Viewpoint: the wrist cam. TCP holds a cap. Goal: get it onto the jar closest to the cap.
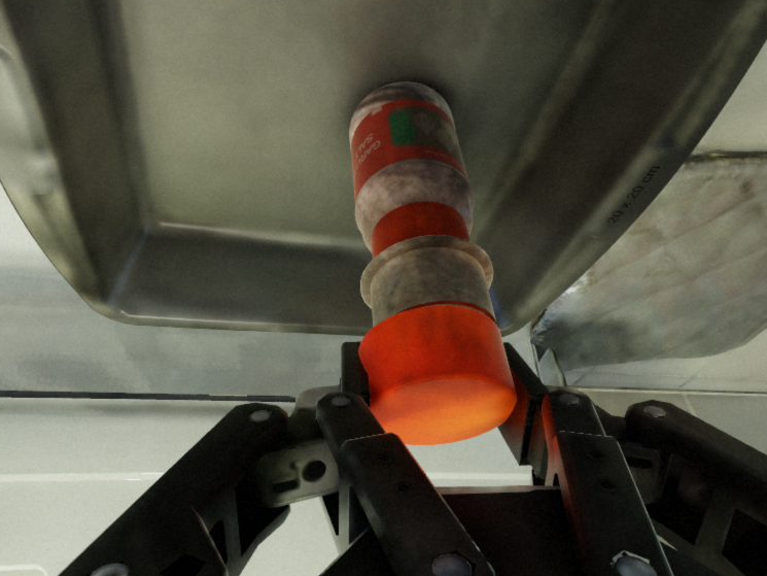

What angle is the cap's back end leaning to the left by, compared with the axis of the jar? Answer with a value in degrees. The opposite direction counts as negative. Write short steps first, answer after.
Leading end at (429, 348)
20 mm back along its center line: (438, 407)
If it were straight, that would be at (439, 407)
The difference has a component of 0.7 px to the left
At about 3.55 px/mm, that's 0.7 / 3.55 = 0.2 mm
Its back end leans asin(0.2 / 20) = 1° that way, so its leading end points to the right
=> 1
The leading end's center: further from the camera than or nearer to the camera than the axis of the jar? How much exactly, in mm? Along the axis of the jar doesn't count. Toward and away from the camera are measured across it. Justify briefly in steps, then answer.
Leading end at (429, 348), jar at (435, 338)
Gap along the axis ≈ 4.6 mm
Pushed straight on, it lands at (426, 335)
Its miss has a component of 4.2 px nearer to the camera
Scale that way ≈ 1.75 px/mm
Offset = 4.2 / 1.75 = 2.4 mm
=> 2.4 mm nearer
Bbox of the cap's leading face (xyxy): [358, 304, 500, 383]
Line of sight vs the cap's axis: 58°
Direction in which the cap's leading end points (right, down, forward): [-0.07, -0.80, 0.59]
